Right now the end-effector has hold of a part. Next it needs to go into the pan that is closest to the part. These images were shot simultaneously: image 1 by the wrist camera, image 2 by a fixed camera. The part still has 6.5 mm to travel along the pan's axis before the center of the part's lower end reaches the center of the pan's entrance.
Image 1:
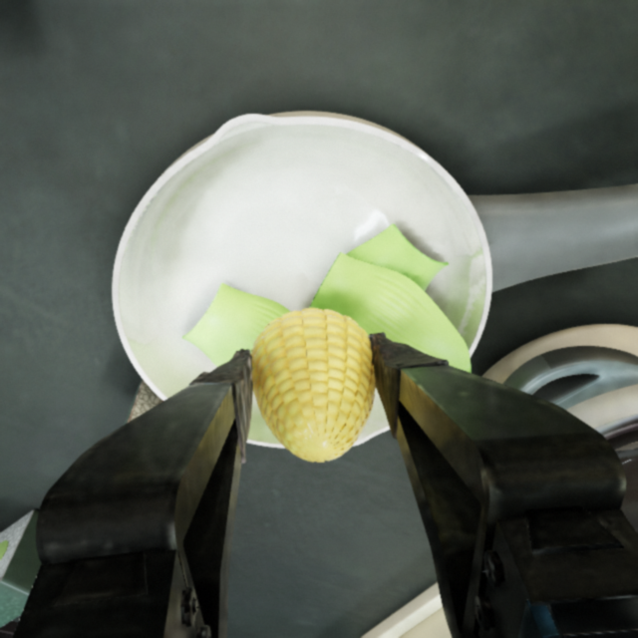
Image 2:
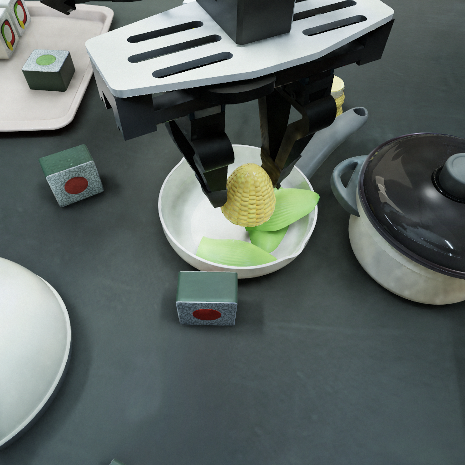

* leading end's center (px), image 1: (312, 358)
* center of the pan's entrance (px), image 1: (306, 316)
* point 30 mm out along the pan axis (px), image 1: (311, 377)
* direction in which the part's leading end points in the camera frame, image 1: [-0.07, -0.54, 0.84]
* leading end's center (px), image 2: (247, 205)
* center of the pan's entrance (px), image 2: (237, 200)
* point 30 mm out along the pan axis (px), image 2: (239, 172)
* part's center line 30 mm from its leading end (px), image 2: (250, 177)
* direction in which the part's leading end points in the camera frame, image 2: [-0.03, 0.57, 0.82]
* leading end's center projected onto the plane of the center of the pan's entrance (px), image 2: (246, 211)
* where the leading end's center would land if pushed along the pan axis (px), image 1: (311, 346)

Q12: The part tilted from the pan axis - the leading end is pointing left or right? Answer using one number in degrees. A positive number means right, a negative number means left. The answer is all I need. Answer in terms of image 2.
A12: 0

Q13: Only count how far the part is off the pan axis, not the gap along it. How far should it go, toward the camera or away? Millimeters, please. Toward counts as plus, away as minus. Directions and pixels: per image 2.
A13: -9.1 mm

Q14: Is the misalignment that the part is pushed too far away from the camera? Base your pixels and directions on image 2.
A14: No

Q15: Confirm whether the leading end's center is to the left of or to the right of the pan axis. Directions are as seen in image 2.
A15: right

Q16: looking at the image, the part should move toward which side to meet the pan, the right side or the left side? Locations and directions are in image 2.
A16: the left side

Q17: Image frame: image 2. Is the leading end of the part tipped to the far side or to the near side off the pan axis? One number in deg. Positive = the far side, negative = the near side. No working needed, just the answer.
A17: 0

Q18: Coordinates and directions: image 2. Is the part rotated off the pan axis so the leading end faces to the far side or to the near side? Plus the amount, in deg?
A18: 0°

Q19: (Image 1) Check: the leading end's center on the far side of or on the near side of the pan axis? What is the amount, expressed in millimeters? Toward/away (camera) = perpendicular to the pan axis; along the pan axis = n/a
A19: far side, 11.5 mm
